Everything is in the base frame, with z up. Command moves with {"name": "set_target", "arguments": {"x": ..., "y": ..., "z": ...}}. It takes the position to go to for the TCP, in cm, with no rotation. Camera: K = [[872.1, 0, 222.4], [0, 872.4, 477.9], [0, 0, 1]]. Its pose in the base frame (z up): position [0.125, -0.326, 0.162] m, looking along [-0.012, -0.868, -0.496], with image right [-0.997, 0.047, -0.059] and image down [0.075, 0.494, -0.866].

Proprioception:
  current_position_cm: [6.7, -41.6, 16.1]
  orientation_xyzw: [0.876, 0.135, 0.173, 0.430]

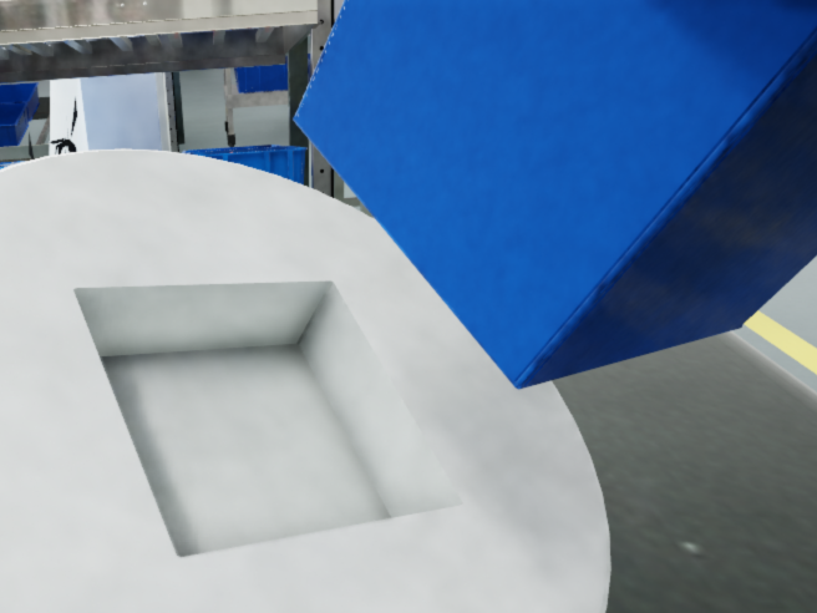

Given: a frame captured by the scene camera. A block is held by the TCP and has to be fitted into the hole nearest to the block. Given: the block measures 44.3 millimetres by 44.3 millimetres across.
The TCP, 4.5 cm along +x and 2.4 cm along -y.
{"name": "set_target", "arguments": {"x": 11.2, "y": -44.0, "z": 16.1}}
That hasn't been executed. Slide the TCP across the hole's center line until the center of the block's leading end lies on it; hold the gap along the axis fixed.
{"name": "set_target", "arguments": {"x": 8.7, "y": -40.9, "z": 16.6}}
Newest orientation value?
[0.876, 0.135, 0.173, 0.430]
